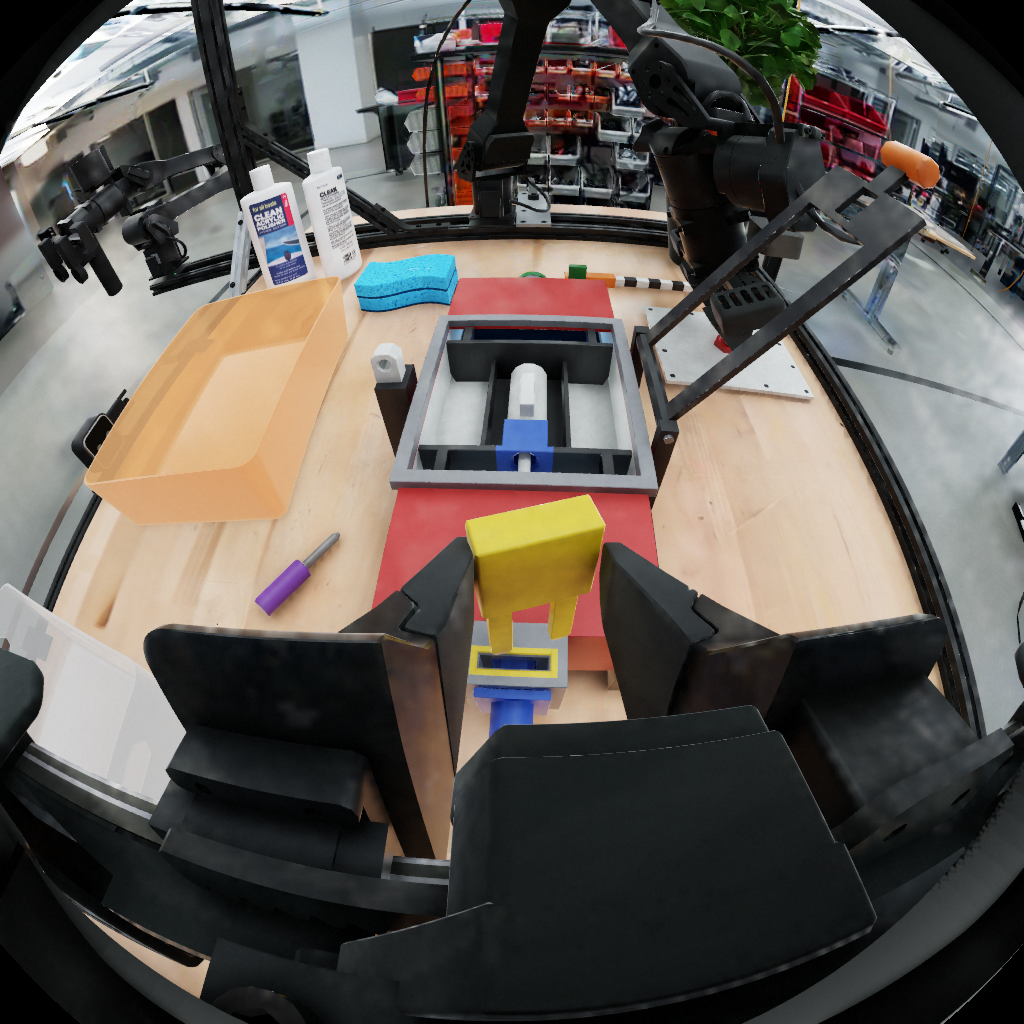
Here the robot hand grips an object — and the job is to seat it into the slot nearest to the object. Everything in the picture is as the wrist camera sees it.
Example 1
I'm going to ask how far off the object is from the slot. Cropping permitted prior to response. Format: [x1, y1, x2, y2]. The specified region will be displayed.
[380, 490, 610, 720]
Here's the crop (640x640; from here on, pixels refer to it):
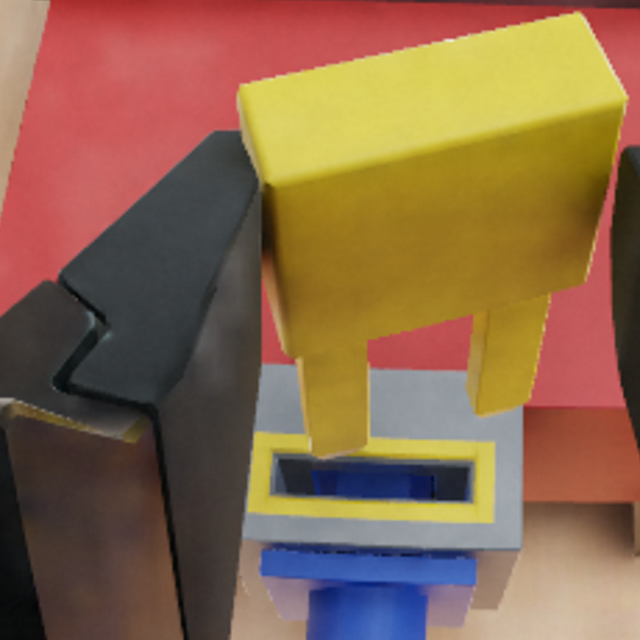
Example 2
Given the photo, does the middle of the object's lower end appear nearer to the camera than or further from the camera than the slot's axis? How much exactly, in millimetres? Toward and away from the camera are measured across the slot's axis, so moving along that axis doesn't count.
3.0 mm nearer
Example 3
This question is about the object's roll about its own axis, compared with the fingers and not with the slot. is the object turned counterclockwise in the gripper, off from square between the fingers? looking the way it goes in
yes
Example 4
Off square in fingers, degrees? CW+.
-15°
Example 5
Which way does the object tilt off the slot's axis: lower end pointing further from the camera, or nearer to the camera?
nearer
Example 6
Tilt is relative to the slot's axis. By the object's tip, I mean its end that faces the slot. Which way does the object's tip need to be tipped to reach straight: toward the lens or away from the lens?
Away from the lens, by 7°.
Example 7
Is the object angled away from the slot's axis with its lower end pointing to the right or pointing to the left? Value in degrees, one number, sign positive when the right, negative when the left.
-1
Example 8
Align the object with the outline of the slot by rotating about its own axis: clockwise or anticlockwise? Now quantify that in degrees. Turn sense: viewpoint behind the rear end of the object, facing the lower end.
19° clockwise
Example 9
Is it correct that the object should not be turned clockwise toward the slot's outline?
No
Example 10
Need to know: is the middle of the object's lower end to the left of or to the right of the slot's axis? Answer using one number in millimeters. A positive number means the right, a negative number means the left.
5.9
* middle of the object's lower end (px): (417, 429)
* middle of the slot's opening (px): (372, 478)
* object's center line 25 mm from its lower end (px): (423, 322)
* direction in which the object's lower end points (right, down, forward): [0.01, 0.67, 0.74]
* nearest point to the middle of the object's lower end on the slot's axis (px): (367, 406)
